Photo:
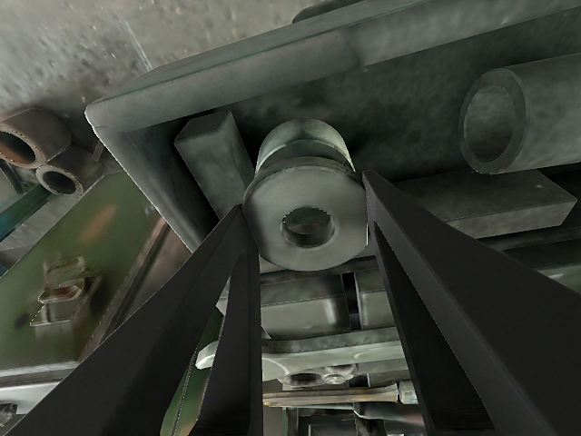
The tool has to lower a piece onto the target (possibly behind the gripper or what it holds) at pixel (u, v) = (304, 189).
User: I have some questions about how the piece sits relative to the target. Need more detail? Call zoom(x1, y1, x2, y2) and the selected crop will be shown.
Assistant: zoom(170, 90, 400, 320)
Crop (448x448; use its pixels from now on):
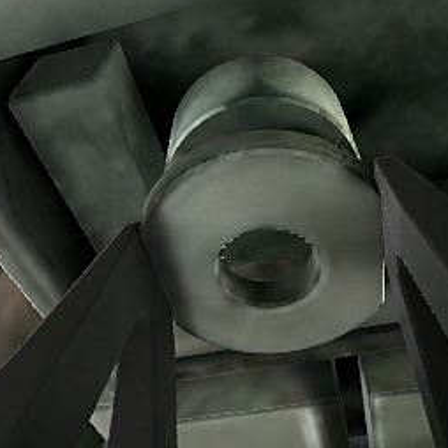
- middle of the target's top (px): [262, 193]
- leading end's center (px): [265, 245]
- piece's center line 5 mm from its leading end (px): [266, 263]
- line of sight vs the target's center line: 35.7°
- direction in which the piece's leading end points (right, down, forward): [0.02, -0.64, 0.77]
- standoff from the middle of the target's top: 13.5 mm
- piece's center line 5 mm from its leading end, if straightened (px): [267, 264]
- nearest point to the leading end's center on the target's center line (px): [266, 236]
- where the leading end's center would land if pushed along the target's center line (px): [262, 201]
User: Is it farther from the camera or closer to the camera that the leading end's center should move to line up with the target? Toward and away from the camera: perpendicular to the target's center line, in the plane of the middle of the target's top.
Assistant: closer
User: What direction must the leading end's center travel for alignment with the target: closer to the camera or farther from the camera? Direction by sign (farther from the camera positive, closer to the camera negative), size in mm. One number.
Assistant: -2.0
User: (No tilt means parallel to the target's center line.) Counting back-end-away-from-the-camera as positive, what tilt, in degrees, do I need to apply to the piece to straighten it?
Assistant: 2.5 degrees
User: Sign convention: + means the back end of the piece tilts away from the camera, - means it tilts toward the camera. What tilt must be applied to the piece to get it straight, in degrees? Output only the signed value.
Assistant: +2.5
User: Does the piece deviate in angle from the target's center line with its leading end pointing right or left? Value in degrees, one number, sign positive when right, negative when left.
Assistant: 1.4
